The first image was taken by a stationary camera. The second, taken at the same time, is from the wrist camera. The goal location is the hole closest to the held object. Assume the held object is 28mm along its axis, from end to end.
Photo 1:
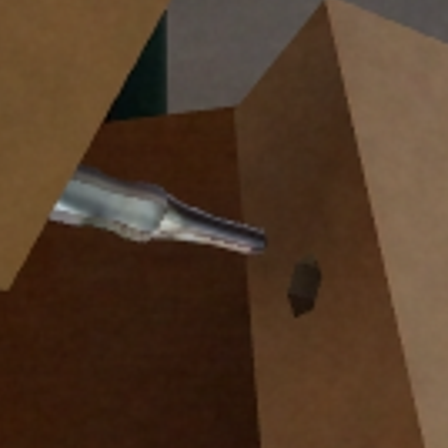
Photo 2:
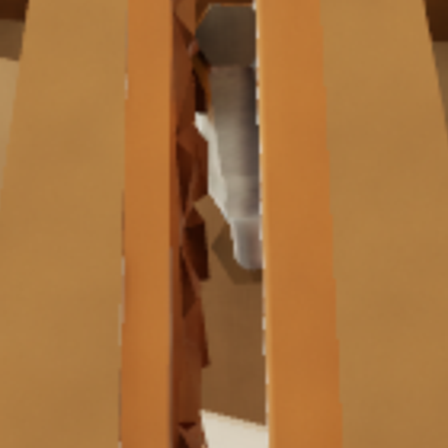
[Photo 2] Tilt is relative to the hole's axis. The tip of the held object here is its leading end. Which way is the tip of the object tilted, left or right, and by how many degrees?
Left, 4 degrees
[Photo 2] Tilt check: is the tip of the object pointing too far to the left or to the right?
left
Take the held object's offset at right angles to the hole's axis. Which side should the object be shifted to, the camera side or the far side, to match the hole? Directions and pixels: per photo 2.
The far side, 2.9 mm.
